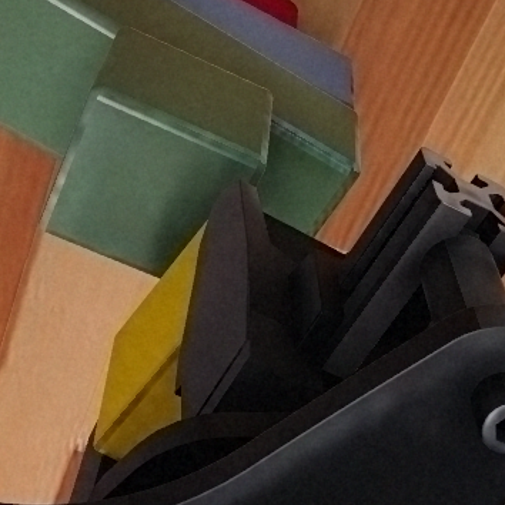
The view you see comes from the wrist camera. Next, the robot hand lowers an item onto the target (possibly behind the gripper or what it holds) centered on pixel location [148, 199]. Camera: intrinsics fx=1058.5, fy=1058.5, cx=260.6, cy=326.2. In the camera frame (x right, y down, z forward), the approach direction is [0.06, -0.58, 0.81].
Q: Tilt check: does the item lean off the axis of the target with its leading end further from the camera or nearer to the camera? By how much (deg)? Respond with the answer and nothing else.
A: Further, 1°
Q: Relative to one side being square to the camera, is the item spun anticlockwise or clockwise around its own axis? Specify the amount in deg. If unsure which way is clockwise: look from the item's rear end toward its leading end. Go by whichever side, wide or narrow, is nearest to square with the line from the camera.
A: Clockwise, 34°
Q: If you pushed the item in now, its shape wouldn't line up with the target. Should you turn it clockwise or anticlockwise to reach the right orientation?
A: Turn it anticlockwise.
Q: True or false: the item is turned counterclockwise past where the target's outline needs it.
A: False
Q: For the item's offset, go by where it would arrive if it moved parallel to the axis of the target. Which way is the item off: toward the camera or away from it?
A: Away from the camera, 6.0 mm.
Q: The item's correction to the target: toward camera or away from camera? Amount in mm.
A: Toward camera, 6.0 mm.
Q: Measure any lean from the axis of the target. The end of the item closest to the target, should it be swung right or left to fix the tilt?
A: It should be swung right.
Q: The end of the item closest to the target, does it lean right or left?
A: It leans left.
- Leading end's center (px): [245, 319]
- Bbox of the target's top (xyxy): [33, 84, 269, 299]
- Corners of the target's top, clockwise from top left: [89, 84], [269, 164], [200, 299], [33, 231]
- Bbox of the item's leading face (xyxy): [111, 197, 383, 424]
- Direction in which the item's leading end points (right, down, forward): [0.00, -0.57, 0.82]
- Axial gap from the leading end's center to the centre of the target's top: 18.7 mm
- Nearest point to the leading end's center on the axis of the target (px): [129, 260]
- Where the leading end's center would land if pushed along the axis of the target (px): [253, 254]
